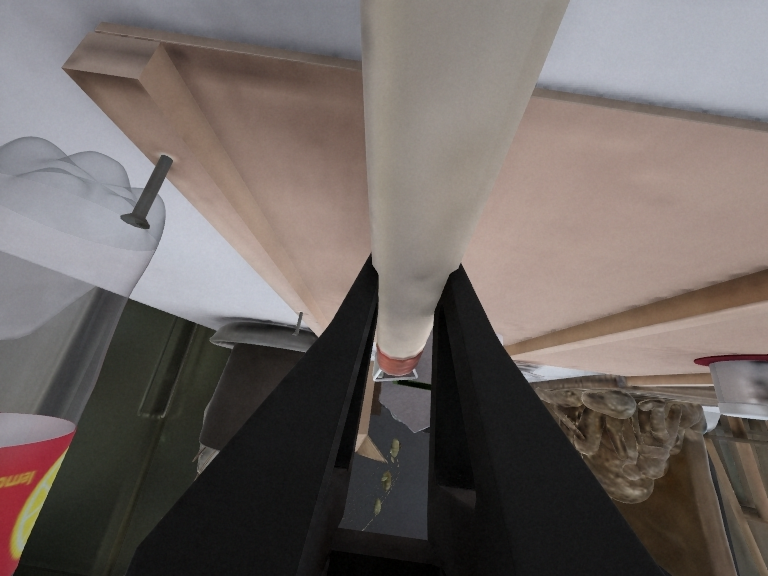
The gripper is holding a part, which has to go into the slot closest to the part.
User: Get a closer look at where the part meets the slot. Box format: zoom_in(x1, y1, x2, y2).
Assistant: zoom_in(320, 300, 490, 470)
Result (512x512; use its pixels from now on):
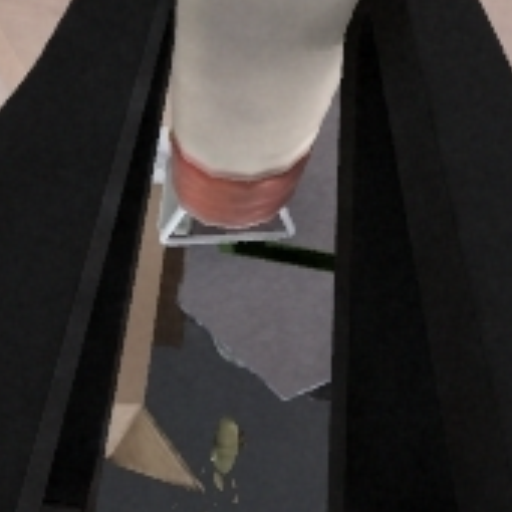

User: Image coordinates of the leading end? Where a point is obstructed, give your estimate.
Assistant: (225, 239)

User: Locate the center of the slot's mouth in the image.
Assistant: (302, 257)

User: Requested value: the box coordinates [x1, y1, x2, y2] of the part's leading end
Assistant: [167, 232, 283, 246]

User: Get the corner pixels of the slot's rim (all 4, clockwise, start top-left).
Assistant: (234, 236), (372, 261), (370, 278), (231, 252)

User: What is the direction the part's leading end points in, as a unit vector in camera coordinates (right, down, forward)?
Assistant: [-0.01, 0.49, 0.87]

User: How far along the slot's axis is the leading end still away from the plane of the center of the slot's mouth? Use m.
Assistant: Hard to tell when looking along the axis: about 0.000 to 0.006 m. A side view would help.

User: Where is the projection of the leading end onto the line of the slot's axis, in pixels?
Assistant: (303, 257)

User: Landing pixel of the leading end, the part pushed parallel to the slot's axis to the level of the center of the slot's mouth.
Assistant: (224, 239)

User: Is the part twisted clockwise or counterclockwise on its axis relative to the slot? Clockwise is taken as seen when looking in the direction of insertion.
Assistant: counterclockwise

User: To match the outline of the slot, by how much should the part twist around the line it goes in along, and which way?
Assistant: Clockwise, 13°.

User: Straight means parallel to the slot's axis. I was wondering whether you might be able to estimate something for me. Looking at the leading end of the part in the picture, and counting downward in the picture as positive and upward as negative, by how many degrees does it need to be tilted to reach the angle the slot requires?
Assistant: -10°

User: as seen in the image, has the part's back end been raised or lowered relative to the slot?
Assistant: it's been raised.

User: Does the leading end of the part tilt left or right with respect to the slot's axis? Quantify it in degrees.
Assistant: right, 2°

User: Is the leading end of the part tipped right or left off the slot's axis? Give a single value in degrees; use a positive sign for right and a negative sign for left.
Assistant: 2

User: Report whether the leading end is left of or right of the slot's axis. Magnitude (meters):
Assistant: left, 0.020 m

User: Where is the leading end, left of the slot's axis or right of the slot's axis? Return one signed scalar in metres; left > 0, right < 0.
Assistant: 0.020

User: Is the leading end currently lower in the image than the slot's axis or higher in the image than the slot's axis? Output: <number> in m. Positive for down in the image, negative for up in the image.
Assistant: -0.004

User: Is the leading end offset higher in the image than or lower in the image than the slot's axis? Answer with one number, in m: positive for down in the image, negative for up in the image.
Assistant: -0.004
